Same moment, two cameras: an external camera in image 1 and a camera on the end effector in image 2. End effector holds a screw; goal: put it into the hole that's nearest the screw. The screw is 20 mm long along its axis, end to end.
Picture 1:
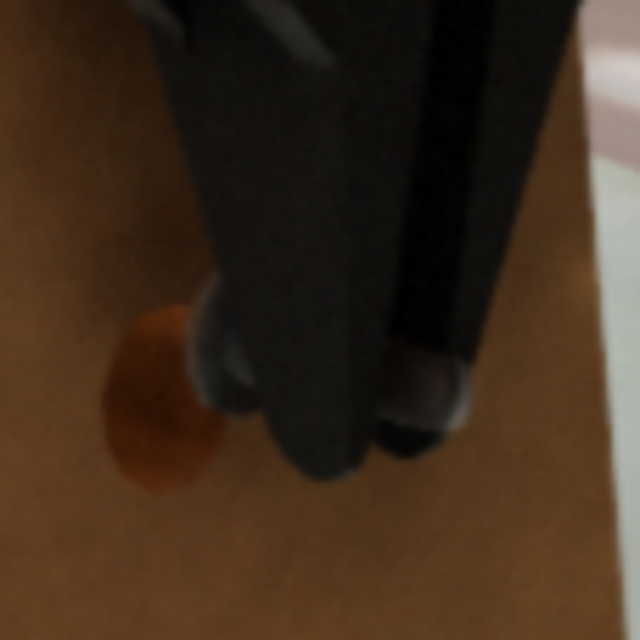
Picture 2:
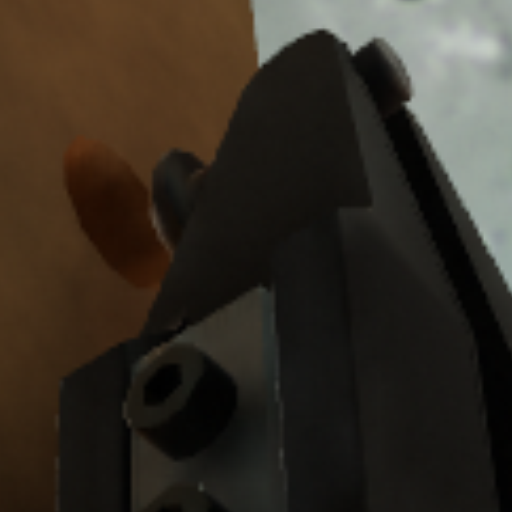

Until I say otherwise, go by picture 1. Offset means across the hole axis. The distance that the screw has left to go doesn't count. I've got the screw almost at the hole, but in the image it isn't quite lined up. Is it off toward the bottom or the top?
top
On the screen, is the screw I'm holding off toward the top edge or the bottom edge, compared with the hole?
top
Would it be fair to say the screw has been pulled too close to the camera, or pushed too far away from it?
pulled
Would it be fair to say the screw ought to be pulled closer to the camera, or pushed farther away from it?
pushed
